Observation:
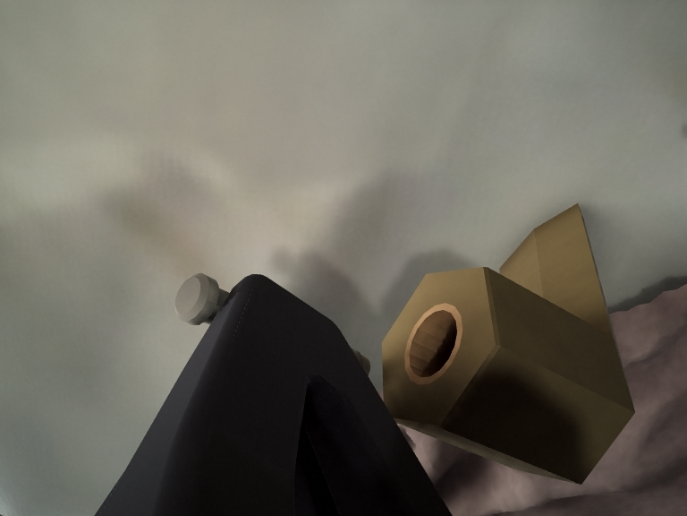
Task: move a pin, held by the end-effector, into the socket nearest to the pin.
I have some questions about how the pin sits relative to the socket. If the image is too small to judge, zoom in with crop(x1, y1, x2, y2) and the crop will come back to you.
crop(260, 266, 510, 516)
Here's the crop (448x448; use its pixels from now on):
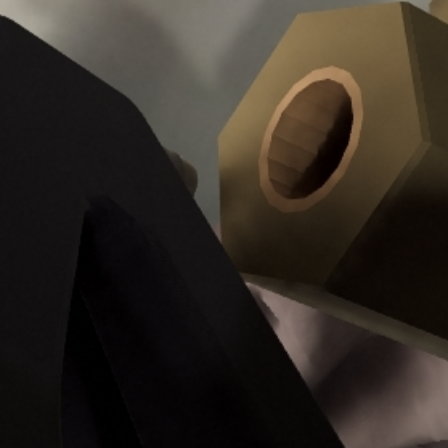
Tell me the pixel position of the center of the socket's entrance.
[308, 138]
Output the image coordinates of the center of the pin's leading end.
[179, 184]
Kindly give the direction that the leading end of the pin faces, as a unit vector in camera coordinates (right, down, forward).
[0.64, 0.37, 0.67]
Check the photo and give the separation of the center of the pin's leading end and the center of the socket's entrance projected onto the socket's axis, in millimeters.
2.9 mm
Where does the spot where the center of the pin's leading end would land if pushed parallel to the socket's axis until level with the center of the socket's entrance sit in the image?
[209, 197]
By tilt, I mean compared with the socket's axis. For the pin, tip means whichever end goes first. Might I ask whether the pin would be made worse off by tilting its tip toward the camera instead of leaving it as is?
No
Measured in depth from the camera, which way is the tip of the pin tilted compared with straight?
Away from the camera
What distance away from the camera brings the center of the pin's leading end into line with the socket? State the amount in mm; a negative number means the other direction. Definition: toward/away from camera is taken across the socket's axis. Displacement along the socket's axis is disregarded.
-8.9
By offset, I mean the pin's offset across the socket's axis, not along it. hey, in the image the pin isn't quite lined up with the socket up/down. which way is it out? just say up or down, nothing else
down
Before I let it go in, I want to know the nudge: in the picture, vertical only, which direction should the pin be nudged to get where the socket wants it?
Up
